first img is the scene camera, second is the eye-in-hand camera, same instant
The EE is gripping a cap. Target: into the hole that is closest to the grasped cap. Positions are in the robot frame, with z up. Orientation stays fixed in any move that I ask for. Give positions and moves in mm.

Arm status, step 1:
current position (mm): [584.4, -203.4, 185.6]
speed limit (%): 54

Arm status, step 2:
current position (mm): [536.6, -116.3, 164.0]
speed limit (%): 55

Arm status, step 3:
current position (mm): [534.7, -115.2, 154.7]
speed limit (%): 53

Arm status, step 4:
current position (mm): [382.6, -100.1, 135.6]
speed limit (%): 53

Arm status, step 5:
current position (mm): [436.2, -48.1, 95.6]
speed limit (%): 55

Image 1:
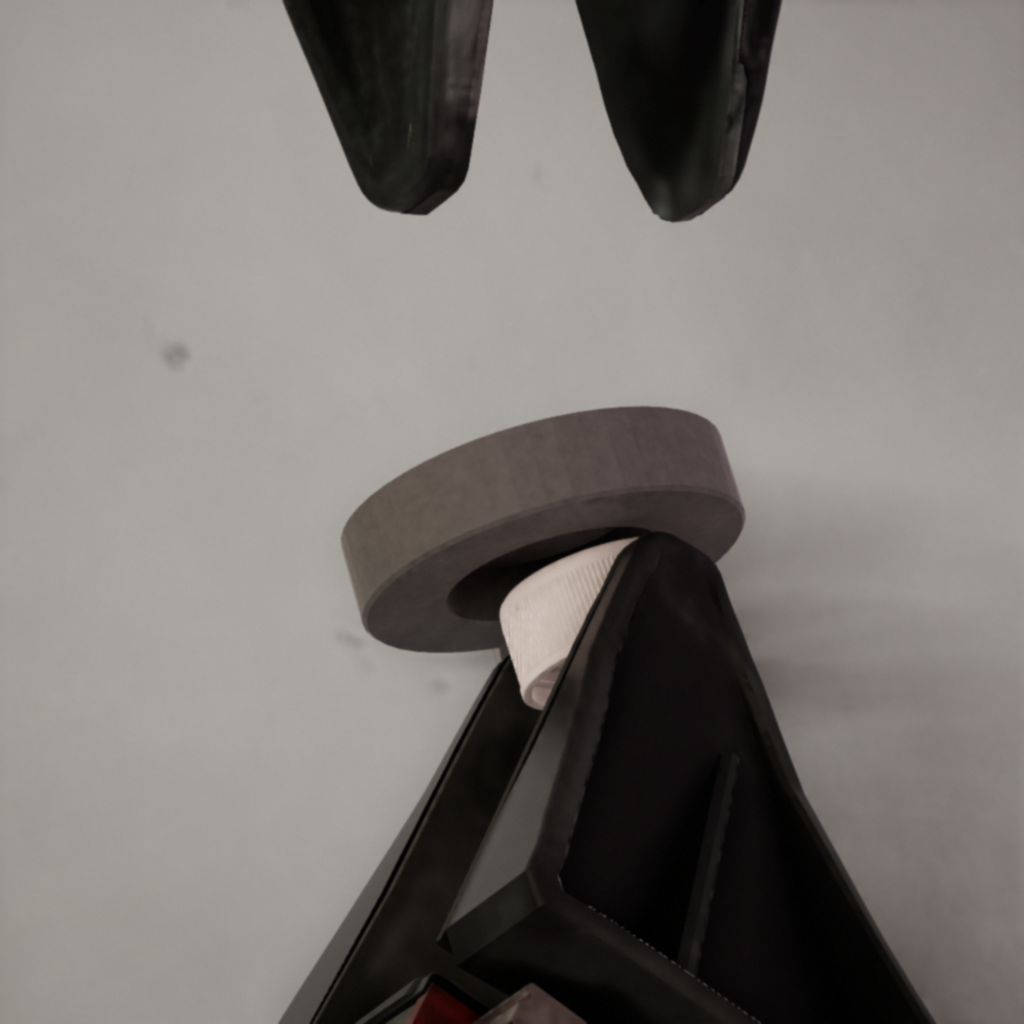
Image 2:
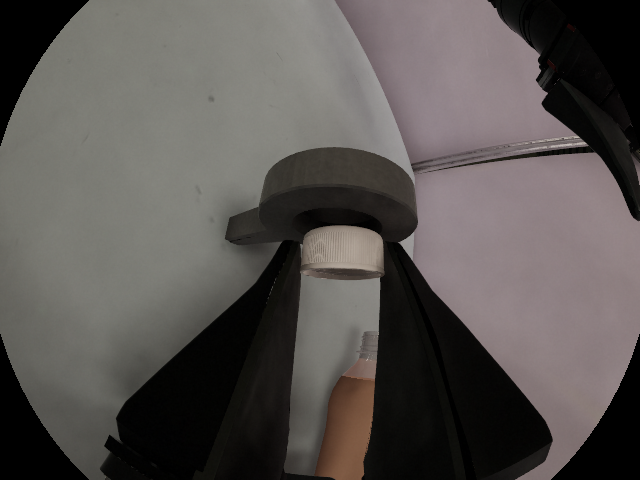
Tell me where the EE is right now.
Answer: [436.2, -48.1, 95.6]
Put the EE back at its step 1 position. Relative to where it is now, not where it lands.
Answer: [148.2, -155.3, 90.0]
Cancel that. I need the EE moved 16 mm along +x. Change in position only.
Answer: [16.0, 0.0, 0.0]
